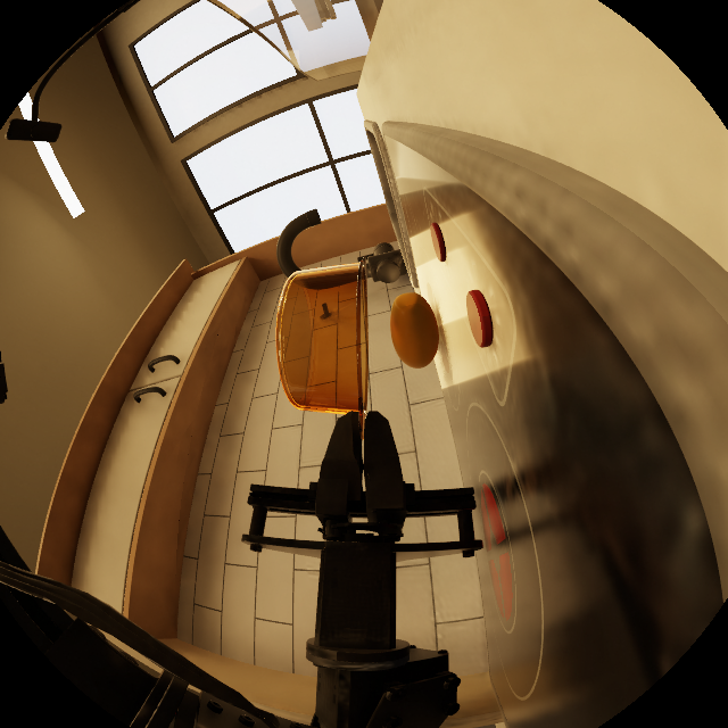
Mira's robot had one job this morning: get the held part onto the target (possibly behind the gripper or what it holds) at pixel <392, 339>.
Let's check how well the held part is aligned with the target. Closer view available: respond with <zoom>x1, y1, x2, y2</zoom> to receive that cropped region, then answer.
<zoom>230, 210, 510, 490</zoom>
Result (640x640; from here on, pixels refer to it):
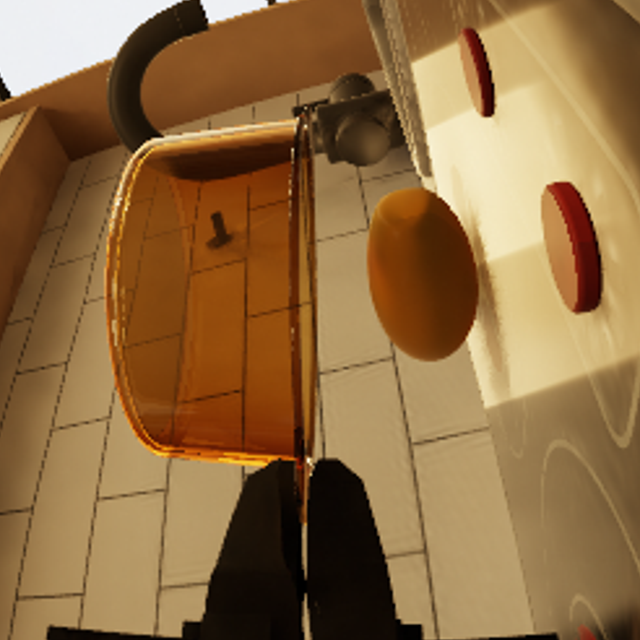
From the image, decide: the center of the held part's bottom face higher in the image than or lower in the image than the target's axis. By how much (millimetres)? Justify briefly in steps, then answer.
Leading end at x=310, y=294, target at x=372, y=294
Gap along the axis ≈ 14.2 mm
Pushed straight on, it lands at x=368, y=281
Its miss has a component of 13.5 px toward the top of the picture
Scale that way ≈ 4.21 px/mm
Offset = 13.5 / 4.21 = 3.2 mm
Answer: Higher, 3.2 mm
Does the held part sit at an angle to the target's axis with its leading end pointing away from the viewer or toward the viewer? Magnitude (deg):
Away, 6°
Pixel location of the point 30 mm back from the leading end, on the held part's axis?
x=187, y=296
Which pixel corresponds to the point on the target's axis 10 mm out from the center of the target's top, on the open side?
x=331, y=303
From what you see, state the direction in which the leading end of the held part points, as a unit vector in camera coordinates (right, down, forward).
[1.00, -0.01, -0.05]
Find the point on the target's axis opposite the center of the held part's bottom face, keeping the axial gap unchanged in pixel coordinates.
x=314, y=307
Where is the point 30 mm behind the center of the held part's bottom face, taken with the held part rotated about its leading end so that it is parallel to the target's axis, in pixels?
x=194, y=322
